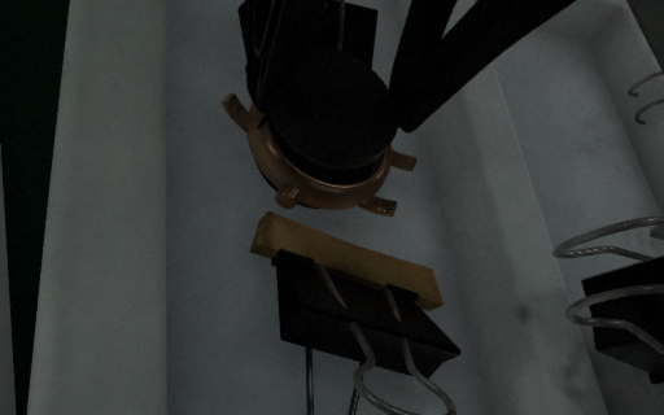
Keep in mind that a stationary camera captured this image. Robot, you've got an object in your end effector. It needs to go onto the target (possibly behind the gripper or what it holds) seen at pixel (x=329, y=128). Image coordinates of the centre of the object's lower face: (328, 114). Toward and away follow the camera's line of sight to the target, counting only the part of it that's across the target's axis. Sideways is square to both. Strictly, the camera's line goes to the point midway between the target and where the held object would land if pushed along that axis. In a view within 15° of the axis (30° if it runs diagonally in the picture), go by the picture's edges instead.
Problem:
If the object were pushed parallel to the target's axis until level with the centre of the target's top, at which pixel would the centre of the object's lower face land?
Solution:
(322, 123)
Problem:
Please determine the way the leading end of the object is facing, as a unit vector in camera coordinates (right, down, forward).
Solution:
[-0.41, 0.47, 0.78]
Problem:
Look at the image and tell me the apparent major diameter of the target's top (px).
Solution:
148 px
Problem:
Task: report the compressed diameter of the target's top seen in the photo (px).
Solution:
107 px
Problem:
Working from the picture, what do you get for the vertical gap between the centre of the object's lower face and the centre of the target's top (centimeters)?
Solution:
0.4 cm
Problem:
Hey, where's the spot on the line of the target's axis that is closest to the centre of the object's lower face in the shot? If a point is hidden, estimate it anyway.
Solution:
(335, 120)
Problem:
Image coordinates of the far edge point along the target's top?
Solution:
(358, 88)
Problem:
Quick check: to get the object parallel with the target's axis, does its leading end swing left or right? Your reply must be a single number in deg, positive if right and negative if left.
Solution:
-1
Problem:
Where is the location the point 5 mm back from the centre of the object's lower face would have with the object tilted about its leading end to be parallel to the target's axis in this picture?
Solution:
(336, 103)
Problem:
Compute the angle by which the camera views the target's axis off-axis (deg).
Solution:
44 deg
